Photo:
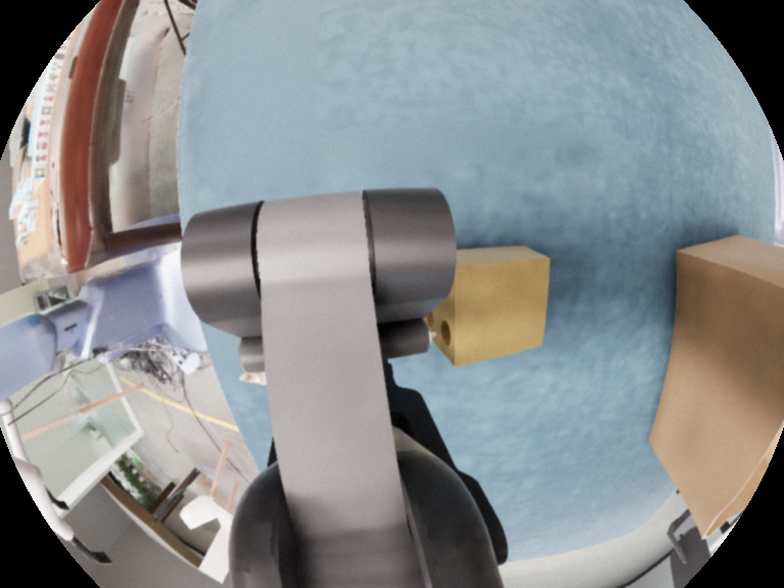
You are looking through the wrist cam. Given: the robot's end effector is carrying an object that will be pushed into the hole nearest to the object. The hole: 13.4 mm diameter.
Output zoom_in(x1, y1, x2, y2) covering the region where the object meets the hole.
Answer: zoom_in(380, 270, 490, 380)
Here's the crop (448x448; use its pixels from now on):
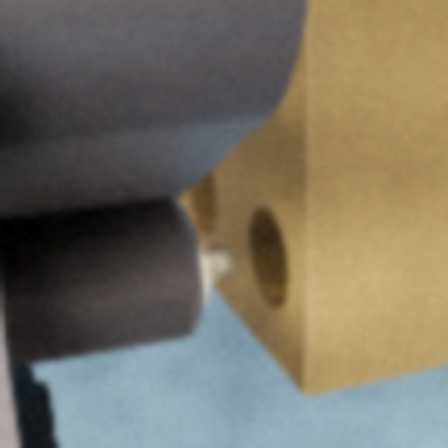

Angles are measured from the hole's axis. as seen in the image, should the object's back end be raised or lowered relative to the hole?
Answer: it should be raised.

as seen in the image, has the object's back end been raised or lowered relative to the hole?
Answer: it's been lowered.

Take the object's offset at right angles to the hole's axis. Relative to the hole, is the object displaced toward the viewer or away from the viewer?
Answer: Toward the viewer

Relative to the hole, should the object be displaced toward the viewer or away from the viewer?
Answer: Away from the viewer

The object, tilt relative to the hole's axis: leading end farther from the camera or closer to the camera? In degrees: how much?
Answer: 12° farther

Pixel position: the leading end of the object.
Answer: [226, 257]

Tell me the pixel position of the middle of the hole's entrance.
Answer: [268, 257]

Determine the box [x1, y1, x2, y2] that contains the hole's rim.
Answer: [250, 206, 288, 308]

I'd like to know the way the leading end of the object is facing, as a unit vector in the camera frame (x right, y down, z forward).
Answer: [0.91, -0.17, 0.39]

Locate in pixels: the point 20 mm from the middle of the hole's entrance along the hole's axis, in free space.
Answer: [121, 281]

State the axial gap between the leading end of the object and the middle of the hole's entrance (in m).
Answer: 0.007

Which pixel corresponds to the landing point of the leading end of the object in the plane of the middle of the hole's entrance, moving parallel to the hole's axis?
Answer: [274, 249]
